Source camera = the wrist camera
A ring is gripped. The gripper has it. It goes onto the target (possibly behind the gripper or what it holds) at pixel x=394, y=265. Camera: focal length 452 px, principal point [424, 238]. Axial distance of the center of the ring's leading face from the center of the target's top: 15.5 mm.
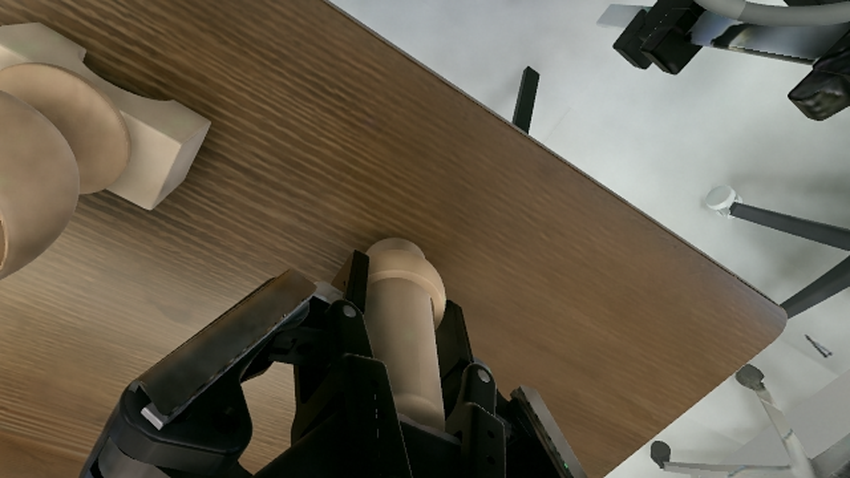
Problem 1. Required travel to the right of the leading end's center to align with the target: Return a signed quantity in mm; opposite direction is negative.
0
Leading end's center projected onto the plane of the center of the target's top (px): [394, 269]
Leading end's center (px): [394, 288]
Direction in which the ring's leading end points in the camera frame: [-0.05, -0.49, 0.87]
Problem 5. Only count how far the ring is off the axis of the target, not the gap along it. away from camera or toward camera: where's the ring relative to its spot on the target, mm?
away from camera, 2 mm
